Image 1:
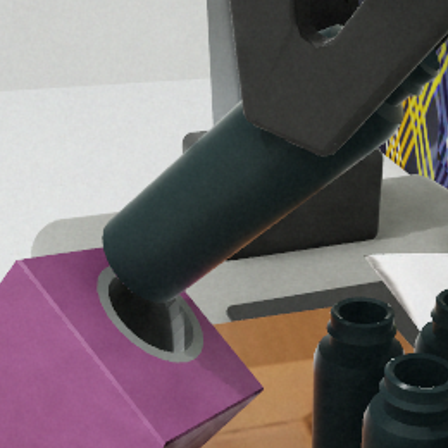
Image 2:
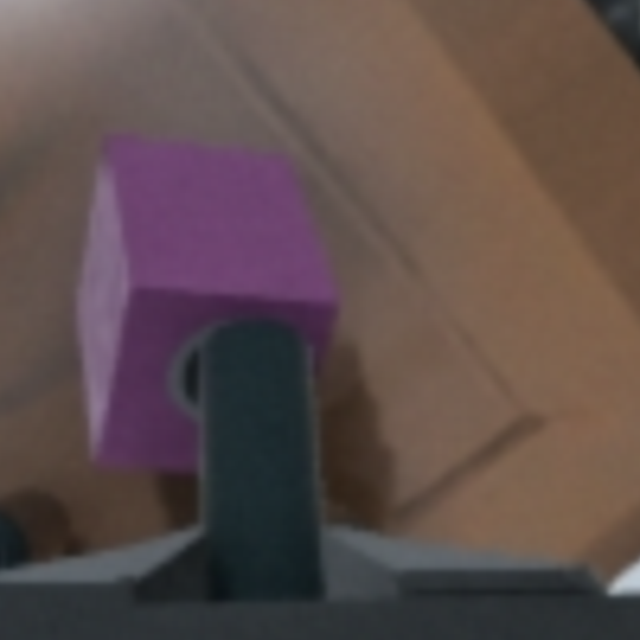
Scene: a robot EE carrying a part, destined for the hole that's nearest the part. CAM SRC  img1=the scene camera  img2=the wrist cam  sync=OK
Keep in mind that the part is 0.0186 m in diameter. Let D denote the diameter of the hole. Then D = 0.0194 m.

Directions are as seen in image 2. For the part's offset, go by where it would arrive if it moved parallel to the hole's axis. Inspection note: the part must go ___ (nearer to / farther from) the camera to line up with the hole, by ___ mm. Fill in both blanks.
Farther from, 7.6 mm

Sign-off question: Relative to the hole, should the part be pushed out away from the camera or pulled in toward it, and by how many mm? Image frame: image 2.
Out away from the camera, 7.6 mm

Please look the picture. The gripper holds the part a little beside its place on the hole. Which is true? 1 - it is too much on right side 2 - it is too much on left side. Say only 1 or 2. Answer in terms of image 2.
1

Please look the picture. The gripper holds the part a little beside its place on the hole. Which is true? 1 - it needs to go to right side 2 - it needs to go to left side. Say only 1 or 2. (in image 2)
2

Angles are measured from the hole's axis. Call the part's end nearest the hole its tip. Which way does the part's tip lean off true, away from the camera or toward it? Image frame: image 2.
Toward

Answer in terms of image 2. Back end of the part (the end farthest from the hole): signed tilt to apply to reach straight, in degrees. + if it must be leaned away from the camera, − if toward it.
-8°

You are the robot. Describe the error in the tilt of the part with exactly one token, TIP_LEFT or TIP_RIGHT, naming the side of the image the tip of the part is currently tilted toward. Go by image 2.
TIP_RIGHT

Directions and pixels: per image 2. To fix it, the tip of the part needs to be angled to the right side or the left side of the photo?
It needs to be angled to the left side.

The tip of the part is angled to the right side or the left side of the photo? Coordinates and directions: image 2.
It is angled to the right side.
